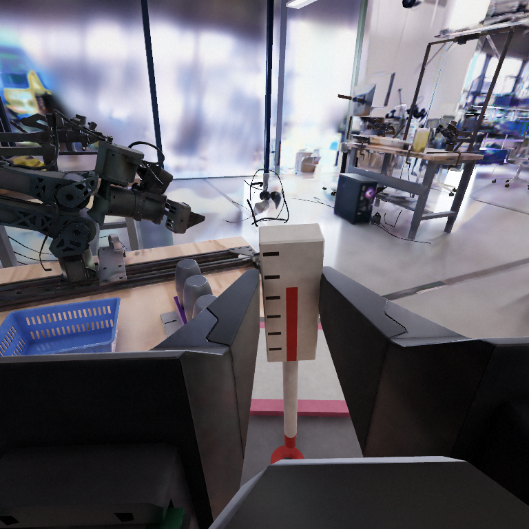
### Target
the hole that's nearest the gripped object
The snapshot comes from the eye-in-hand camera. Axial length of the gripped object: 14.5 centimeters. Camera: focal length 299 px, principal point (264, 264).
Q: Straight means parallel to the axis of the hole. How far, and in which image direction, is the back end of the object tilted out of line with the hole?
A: 3.5° to the left
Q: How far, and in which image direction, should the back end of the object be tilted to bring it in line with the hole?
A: 3.5° to the right
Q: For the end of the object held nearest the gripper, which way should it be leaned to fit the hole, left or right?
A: right
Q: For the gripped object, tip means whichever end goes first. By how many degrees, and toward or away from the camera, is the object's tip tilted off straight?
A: 8.7 degrees, away from the camera.
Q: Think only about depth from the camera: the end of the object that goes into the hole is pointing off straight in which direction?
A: Away from the camera
